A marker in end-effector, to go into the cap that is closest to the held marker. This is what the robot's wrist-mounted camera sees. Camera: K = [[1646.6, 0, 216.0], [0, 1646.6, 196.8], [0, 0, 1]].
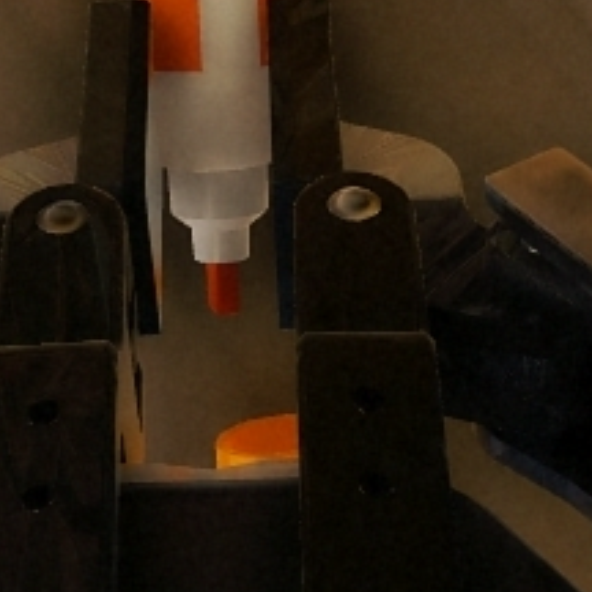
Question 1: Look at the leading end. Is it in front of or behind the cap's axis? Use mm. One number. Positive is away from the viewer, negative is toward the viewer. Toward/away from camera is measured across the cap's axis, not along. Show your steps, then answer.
Leading end at (224, 311), cap at (277, 434)
Gap along the axis ≈ 16.2 mm
Pushed straight in, it lands at (240, 433)
Its miss has a component of 5.3 px away from the viewer
Scale that way ≈ 2.52 px/mm
Offset = 5.3 / 2.52 = 2.1 mm
Answer: +2.1
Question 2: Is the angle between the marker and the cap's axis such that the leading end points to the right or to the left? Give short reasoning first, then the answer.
Leading end at (224, 311)
30 mm back along its center line: (212, 73)
If it were straight, that would be at (192, 75)
The difference has a component of 19.9 px to the right
At about 8.18 px/mm, that's 19.9 / 8.18 = 2.4 mm
Its tail end leans asin(2.4 / 30) = 5° that way, so its leading end points to the left
Answer: Left
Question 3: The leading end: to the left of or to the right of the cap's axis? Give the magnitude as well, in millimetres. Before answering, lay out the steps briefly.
Leading end at (224, 311), cap at (277, 434)
Gap along the axis ≈ 16.2 mm
Pushed straight in, it lands at (240, 433)
Its miss has a component of 35.7 px to the left
Scale that way ≈ 7.9 px/mm
Offset = 35.7 / 7.9 = 4.5 mm
Answer: Left, 4.5 mm
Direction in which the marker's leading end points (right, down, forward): [0.05, 0.98, 0.18]
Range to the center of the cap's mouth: 21.0 cm
